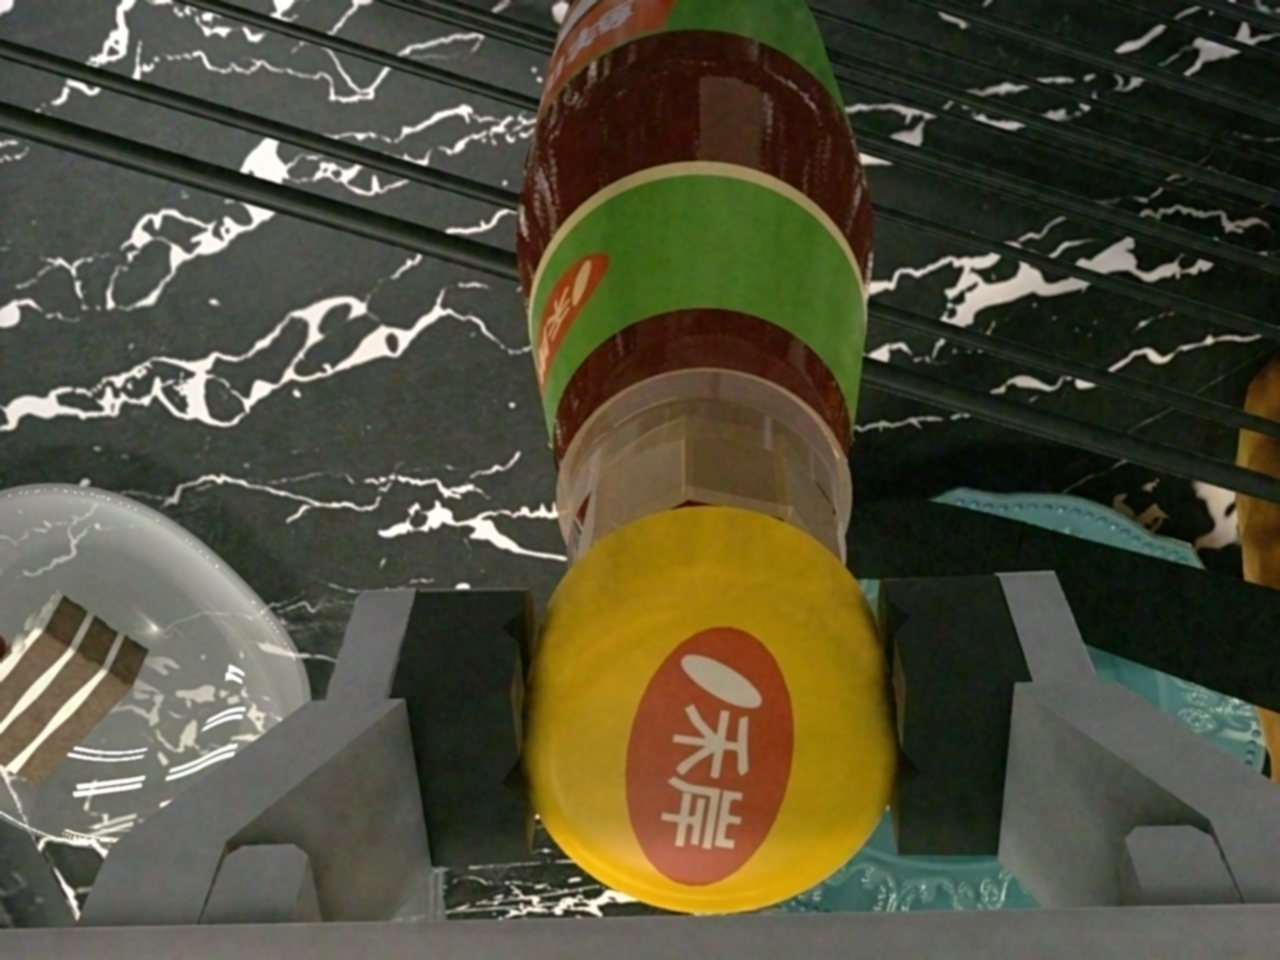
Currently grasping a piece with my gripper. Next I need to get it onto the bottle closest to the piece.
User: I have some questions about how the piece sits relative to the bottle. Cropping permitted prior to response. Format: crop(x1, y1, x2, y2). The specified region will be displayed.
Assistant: crop(440, 340, 1020, 920)
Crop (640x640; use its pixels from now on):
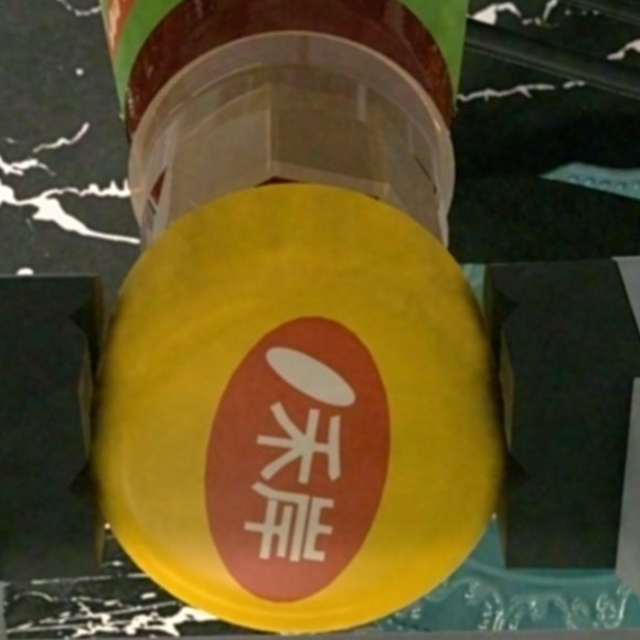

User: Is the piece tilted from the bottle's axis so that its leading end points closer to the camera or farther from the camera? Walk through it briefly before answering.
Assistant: If it were straight, the piece would be seen about 37° from end-on
It's seen about 25° from end-on
Its rear end leans 37 - 25 = 12° closer to the camera, so its leading end points farther from the camera
Answer: Farther

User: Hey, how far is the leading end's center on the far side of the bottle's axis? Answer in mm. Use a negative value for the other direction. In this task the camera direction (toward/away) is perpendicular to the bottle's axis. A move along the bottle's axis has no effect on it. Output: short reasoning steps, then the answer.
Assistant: Leading end at (295, 361), bottle at (295, 290)
Gap along the axis ≈ 7.3 mm
Pushed straight on, it lands at (293, 309)
Its miss has a component of 19.0 px farther from the camera
Scale that way ≈ 9.72 px/mm
Offset = 19.0 / 9.72 = 2.0 mm
Answer: 2.0
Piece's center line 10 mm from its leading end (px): (296, 418)
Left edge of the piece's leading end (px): (105, 367)
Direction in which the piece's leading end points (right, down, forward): [0.03, -0.31, 0.95]
